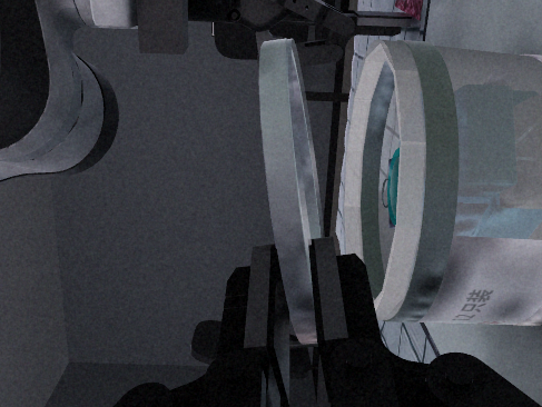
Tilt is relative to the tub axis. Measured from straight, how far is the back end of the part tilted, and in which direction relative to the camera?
9°, away from the camera
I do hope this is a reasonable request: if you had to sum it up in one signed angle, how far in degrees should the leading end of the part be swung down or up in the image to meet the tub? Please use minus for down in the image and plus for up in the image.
-9°
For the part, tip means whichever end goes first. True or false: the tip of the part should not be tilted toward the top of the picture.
True
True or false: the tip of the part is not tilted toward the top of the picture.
False
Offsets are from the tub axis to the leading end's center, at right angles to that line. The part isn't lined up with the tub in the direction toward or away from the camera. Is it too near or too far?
Too near
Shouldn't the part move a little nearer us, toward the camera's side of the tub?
No
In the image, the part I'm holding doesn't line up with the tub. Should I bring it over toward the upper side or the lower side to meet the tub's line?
upper
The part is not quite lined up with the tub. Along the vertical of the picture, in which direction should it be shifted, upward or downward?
Upward
